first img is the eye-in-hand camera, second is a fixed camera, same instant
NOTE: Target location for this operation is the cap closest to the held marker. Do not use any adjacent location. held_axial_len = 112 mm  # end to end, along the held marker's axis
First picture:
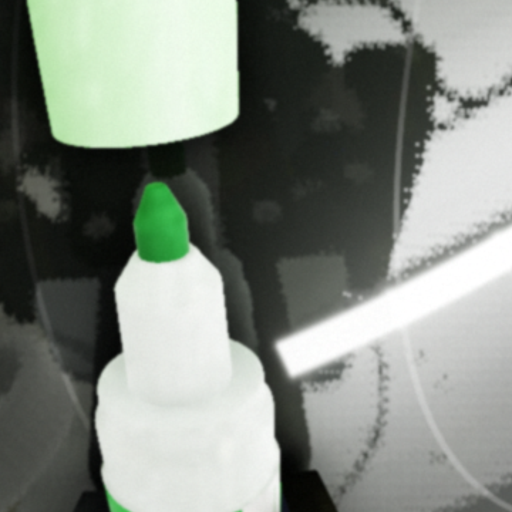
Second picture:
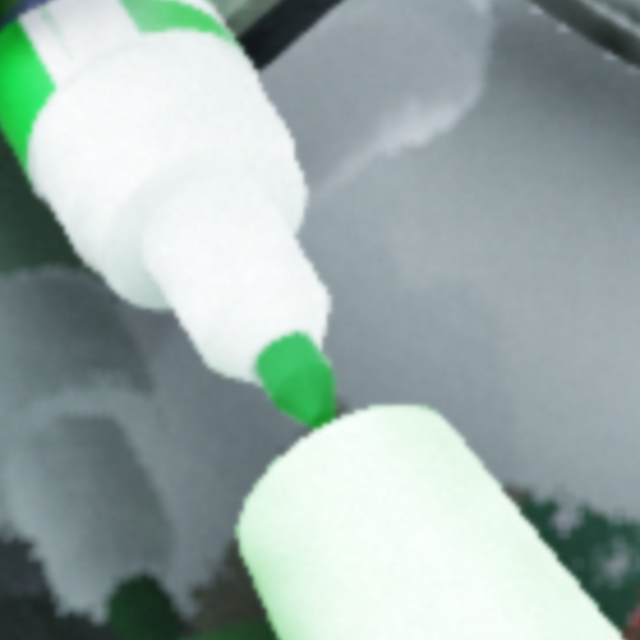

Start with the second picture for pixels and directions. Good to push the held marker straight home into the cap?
Yes. It's lined up and straight, so guide it straight in.
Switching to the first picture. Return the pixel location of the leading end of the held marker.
(155, 184)
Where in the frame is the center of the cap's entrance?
(145, 121)
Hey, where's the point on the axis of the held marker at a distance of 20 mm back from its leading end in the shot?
(180, 383)
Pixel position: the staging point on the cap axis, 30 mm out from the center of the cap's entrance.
(179, 413)
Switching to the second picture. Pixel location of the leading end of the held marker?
(324, 420)
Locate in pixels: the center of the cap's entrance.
(349, 493)
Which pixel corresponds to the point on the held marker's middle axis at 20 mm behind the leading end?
(201, 220)
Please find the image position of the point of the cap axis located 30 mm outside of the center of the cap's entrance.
(170, 193)
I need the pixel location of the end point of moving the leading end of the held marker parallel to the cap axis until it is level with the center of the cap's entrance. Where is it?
(357, 475)
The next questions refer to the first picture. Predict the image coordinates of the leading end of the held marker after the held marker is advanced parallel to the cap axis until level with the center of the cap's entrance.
(148, 125)
